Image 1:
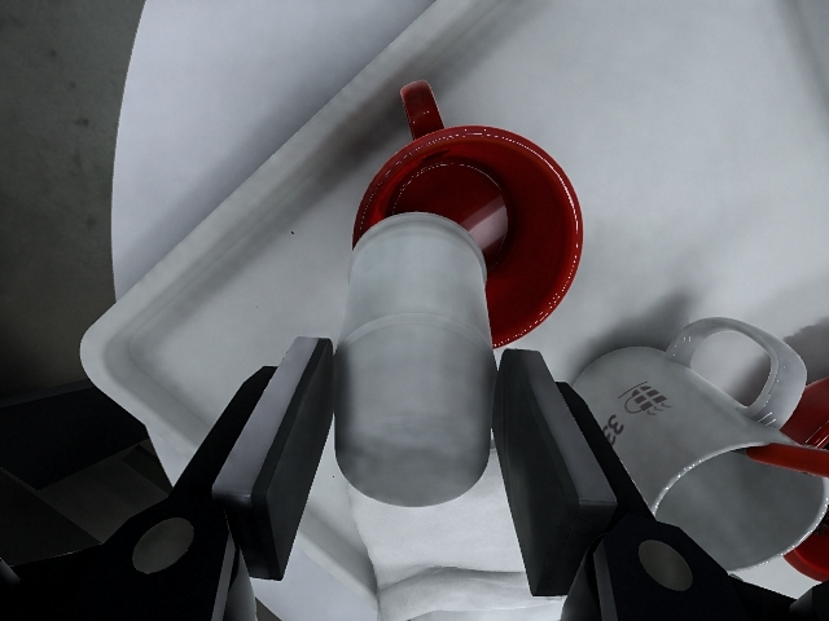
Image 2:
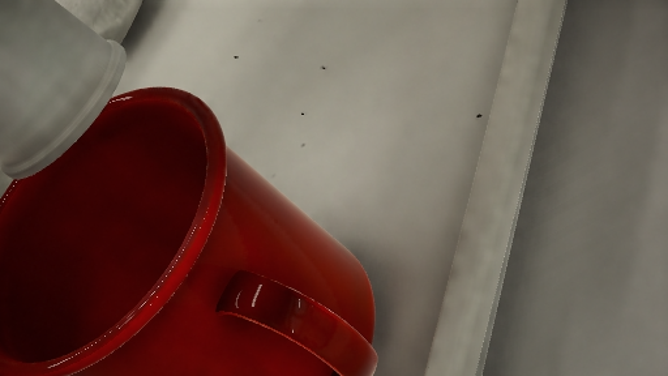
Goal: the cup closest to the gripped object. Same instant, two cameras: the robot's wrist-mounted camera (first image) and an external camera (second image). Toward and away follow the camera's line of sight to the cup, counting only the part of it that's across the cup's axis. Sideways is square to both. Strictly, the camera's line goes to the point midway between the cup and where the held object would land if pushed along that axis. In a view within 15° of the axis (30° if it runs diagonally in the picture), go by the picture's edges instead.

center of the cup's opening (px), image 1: (468, 253)
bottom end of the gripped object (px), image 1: (417, 277)
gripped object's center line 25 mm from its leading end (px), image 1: (415, 321)
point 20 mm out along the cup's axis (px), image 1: (475, 264)
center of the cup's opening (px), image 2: (86, 227)
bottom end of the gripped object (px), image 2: (66, 112)
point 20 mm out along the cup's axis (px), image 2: (36, 188)
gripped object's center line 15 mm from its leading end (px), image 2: (25, 76)
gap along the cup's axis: 26 mm
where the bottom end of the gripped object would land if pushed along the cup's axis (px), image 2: (131, 165)
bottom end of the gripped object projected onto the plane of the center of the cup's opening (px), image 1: (417, 261)
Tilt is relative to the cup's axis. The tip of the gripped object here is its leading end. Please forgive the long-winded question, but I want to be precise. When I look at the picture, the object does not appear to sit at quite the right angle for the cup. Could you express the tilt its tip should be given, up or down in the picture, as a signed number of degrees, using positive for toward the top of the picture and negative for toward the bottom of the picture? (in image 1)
-14.3°
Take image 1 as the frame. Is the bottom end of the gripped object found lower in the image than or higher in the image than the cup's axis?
lower
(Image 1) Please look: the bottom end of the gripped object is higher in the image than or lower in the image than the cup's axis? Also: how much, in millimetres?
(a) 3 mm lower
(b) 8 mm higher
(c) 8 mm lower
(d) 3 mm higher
a
